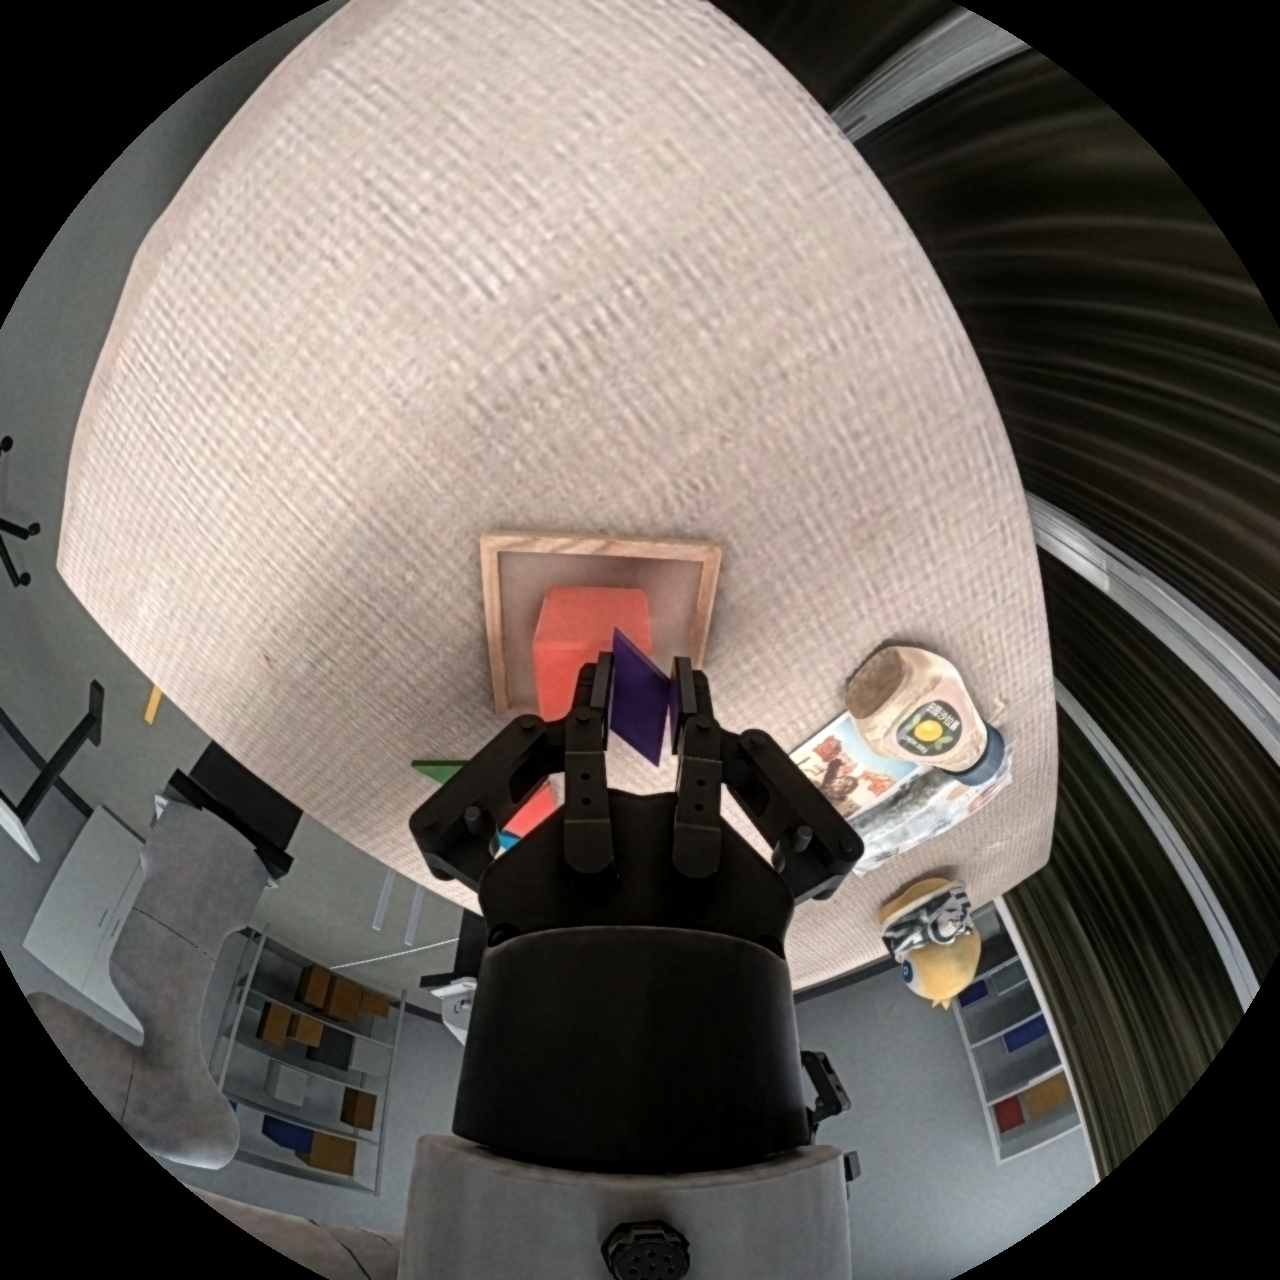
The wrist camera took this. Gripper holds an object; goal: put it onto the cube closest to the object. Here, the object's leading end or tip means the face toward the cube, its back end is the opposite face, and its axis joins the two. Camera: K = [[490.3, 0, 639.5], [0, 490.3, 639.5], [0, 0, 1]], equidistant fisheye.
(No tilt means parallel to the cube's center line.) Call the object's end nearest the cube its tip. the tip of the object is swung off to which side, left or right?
right

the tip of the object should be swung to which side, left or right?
left

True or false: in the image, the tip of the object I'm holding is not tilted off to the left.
True

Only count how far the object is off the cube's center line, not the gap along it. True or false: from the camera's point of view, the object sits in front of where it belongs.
True

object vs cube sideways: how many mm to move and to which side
21 mm, left

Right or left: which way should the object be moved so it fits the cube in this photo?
left

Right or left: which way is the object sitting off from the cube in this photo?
right
